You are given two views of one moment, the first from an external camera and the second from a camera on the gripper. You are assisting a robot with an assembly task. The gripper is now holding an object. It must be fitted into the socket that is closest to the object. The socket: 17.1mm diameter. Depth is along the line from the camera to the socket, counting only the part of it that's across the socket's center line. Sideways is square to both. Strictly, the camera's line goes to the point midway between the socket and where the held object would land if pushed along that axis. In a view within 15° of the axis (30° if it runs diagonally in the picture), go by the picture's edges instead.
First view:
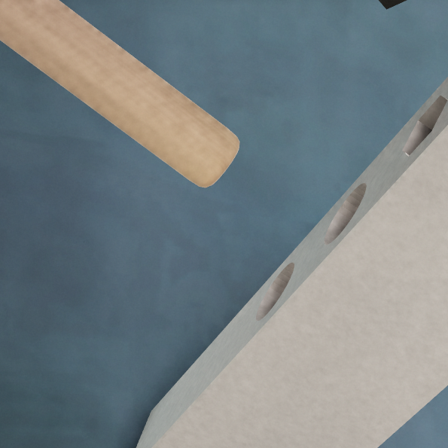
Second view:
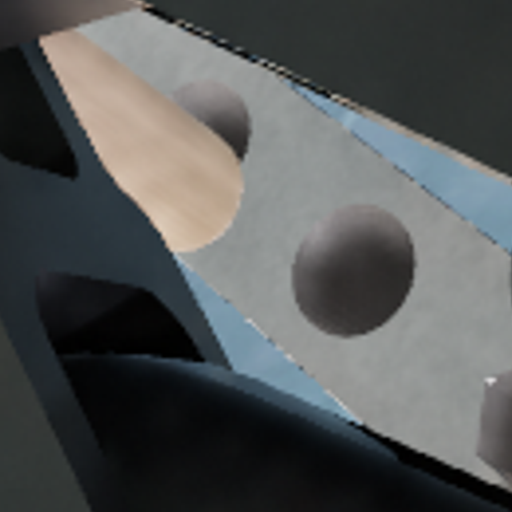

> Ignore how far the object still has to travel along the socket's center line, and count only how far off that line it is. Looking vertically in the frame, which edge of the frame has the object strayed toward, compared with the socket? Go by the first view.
The bottom edge
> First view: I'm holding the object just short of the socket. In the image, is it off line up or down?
down
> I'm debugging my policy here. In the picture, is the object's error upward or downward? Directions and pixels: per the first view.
Downward
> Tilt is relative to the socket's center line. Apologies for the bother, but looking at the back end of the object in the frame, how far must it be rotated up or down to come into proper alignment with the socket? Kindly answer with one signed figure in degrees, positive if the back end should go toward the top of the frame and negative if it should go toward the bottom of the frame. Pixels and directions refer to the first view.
-4°
